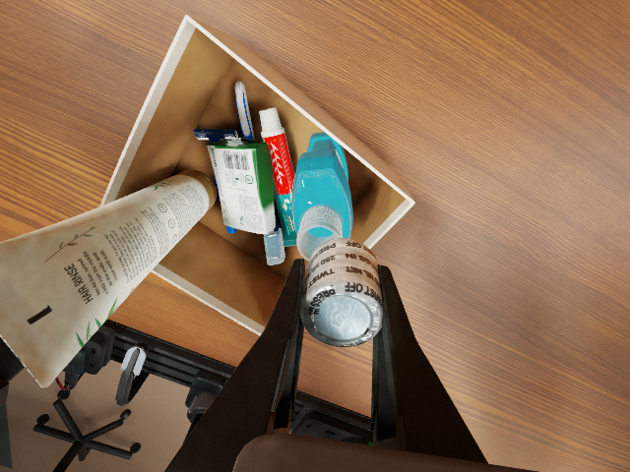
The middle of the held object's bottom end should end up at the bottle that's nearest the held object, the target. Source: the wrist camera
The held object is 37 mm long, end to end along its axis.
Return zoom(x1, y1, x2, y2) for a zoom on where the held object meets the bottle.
zoom(270, 210, 420, 360)
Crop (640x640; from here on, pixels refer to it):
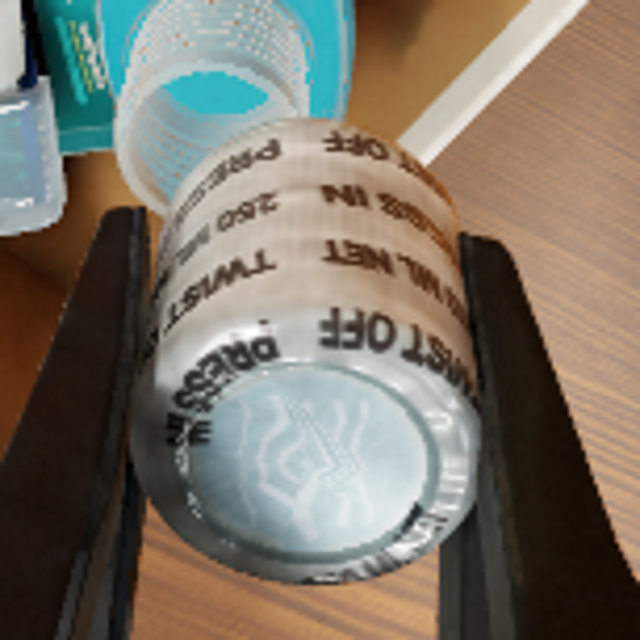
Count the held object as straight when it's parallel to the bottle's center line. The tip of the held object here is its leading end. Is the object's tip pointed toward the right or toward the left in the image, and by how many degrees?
Toward the right, 2°
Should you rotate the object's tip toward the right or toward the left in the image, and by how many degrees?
Toward the left, 2°
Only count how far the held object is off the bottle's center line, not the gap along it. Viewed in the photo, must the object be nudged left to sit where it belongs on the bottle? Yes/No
Yes
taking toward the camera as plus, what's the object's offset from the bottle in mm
-1 mm
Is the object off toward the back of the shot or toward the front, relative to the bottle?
Toward the back
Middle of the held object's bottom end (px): [310, 234]
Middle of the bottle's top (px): [209, 148]
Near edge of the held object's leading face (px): [319, 109]
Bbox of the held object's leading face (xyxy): [172, 111, 451, 347]
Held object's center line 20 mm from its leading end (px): [307, 346]
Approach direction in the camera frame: [0.07, -0.45, 0.89]
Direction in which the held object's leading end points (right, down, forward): [0.10, -0.45, 0.89]
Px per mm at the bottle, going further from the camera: 7.1
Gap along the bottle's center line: 17 mm
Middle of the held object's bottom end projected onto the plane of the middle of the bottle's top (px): [308, 160]
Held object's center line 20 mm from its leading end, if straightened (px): [313, 345]
